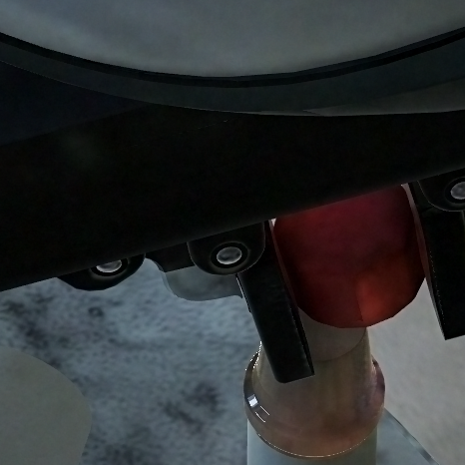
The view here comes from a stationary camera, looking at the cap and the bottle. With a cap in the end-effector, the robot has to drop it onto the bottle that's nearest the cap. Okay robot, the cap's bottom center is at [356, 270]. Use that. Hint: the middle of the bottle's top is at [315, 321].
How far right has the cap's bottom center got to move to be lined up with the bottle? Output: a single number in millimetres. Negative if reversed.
-6.7

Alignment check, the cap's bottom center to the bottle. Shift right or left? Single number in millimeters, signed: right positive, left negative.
-6.7

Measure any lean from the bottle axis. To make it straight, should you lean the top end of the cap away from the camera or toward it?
away

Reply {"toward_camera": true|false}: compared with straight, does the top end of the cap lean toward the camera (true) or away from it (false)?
{"toward_camera": true}

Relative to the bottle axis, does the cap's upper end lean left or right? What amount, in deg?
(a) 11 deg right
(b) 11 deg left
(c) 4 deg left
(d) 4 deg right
b

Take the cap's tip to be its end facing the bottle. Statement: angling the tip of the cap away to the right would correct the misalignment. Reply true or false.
false

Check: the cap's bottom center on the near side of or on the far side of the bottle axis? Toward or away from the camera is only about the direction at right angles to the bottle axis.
Near side

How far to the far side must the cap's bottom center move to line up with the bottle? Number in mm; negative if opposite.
3.0

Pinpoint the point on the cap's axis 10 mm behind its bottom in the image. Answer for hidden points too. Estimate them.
[347, 234]

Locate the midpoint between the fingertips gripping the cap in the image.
[370, 314]

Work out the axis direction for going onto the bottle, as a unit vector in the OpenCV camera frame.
[-0.01, 0.65, 0.76]

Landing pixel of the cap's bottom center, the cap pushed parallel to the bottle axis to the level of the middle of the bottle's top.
[353, 336]

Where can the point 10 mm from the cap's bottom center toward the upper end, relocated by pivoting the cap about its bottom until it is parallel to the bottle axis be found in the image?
[358, 231]
